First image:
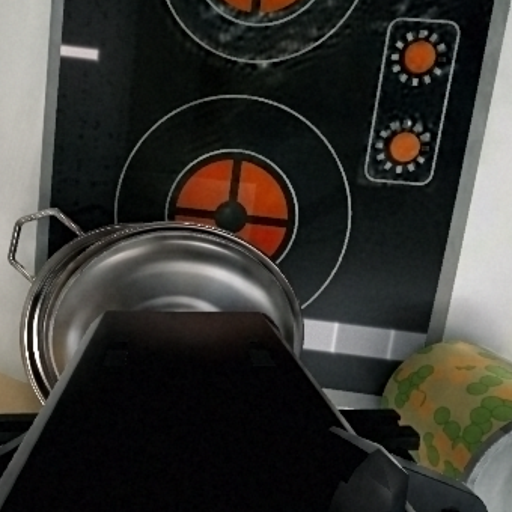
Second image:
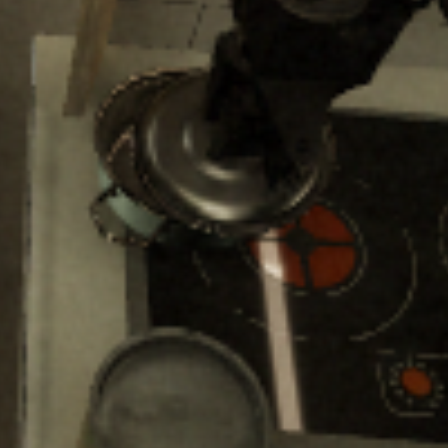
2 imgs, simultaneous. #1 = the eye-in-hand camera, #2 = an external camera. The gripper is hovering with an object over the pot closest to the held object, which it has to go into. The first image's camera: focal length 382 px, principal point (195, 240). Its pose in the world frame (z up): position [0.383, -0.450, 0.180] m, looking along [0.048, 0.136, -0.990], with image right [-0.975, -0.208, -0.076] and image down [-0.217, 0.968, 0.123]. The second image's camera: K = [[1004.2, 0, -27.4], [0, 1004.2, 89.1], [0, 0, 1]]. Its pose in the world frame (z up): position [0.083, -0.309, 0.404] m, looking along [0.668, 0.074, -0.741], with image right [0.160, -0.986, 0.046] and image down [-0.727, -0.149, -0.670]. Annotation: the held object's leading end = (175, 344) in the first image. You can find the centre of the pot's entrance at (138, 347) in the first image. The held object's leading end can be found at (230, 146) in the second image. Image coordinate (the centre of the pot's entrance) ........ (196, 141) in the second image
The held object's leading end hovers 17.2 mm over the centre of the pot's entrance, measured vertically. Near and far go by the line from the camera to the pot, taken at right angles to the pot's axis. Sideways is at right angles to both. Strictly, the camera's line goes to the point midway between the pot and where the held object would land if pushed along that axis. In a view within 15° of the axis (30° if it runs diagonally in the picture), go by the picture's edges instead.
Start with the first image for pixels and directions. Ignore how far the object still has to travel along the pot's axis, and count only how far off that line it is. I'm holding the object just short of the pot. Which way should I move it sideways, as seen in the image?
Left.
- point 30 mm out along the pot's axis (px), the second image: (210, 100)

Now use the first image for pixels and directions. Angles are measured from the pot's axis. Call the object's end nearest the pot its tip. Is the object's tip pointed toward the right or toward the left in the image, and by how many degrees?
Toward the left, 12°

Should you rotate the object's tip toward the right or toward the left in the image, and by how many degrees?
Toward the right, 12°

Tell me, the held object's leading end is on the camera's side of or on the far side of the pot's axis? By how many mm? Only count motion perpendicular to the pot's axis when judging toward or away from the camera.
14.8 mm to the camera's side
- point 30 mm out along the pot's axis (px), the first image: (117, 383)
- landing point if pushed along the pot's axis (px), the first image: (180, 327)

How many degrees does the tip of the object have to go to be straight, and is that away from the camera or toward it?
9°, away from the camera
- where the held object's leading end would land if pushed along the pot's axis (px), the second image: (221, 169)

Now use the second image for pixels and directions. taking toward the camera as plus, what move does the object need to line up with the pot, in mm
-11.6 mm

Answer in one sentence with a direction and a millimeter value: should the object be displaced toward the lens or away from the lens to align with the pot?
It should be displaced 11.6 mm away from the lens.
